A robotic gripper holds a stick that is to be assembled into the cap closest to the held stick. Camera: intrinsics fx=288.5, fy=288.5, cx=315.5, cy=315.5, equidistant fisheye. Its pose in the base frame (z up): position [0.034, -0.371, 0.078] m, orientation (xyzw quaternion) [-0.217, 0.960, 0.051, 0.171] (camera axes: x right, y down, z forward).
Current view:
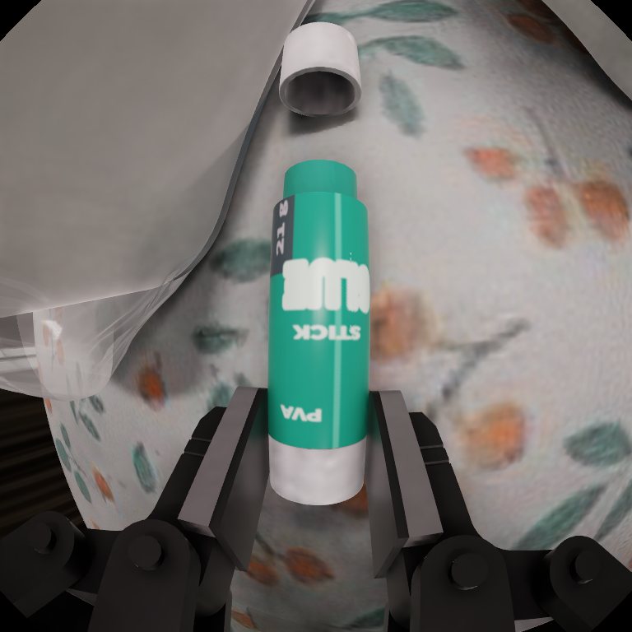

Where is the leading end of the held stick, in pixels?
(320,179)
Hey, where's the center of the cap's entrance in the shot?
(320,94)
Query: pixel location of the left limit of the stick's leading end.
(284,179)
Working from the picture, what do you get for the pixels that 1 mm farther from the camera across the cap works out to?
2.1
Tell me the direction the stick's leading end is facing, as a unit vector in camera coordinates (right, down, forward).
[0.01, -1.00, 0.07]
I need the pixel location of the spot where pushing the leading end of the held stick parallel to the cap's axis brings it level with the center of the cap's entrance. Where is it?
(320,100)
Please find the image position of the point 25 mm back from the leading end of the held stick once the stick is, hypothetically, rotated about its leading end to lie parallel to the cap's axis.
(319,270)
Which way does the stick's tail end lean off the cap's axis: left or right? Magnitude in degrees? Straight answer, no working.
0 degrees
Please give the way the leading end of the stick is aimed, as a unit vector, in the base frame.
[0.44, -0.89, -0.09]
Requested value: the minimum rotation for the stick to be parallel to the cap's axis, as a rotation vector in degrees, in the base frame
[-5, -2, -2]
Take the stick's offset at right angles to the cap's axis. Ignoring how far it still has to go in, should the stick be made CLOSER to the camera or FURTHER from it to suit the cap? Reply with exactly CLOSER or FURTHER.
CLOSER
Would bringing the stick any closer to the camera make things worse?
No
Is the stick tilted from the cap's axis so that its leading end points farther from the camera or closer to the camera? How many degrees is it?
6 degrees farther
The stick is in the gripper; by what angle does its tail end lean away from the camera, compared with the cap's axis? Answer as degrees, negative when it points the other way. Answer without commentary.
-6
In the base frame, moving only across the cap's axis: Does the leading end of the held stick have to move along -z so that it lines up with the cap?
No
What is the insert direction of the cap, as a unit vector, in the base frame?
[0.42, -0.91, 0.00]
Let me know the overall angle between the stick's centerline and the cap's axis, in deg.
6
